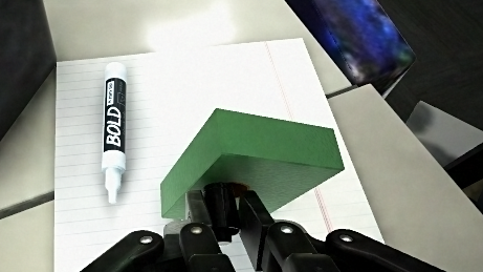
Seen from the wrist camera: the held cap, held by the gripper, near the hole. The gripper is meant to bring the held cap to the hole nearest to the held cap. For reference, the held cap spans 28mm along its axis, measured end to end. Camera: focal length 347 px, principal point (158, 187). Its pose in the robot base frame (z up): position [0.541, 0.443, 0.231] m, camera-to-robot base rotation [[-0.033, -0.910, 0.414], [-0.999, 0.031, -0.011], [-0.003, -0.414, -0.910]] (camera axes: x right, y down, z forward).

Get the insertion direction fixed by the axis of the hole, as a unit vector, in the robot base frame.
[1.00, 0.00, 0.00]
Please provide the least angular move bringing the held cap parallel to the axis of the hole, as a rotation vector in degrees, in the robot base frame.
[0, 1, 1]
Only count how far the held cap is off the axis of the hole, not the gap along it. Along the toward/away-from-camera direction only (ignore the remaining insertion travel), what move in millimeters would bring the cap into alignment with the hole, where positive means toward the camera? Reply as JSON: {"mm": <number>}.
{"mm": -11}
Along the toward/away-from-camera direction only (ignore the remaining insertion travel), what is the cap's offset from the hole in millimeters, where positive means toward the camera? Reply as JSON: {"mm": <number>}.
{"mm": 11}
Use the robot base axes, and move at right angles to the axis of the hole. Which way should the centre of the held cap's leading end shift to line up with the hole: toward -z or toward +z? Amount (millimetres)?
-z, 10 mm
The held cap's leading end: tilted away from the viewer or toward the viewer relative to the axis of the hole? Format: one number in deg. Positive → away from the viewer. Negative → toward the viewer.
-1
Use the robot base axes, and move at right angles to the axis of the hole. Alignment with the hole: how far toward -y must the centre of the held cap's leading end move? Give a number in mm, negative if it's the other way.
6
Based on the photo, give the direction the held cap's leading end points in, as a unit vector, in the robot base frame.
[1.00, -0.02, 0.02]
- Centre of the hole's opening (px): (226, 191)
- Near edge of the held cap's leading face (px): (216, 181)
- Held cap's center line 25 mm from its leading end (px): (222, 237)
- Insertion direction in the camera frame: [-0.03, -0.91, 0.41]
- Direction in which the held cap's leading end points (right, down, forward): [-0.01, -0.92, 0.40]
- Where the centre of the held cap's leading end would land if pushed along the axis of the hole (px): (217, 184)
